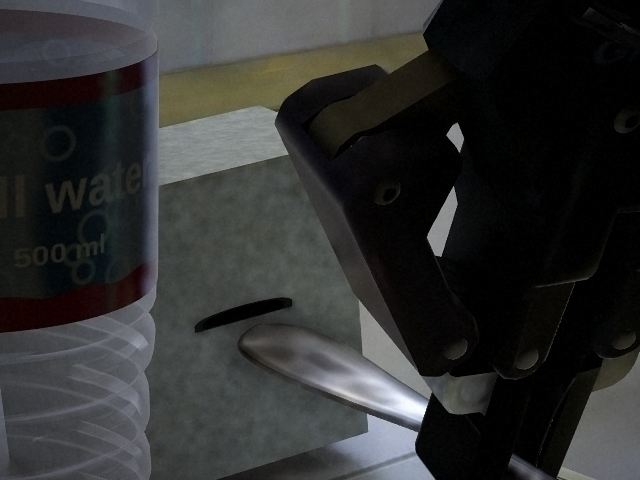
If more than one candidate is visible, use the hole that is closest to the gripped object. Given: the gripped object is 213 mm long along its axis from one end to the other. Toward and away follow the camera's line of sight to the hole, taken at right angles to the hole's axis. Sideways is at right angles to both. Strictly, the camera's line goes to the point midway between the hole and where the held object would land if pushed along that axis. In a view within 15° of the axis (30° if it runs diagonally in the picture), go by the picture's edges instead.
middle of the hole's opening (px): (243, 312)
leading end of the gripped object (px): (256, 327)
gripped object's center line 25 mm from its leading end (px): (310, 359)
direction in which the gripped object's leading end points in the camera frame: [-0.52, -0.26, 0.82]
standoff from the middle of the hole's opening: 1.7 mm
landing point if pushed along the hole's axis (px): (252, 325)
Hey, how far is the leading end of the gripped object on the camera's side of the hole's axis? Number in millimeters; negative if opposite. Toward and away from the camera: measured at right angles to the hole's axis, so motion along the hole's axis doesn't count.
-4.2
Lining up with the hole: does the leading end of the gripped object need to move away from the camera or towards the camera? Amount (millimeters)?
4.2 mm towards
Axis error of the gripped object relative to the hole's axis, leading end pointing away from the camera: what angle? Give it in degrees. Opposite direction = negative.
-1
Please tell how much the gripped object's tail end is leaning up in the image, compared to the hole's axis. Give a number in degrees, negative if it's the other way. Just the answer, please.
-1
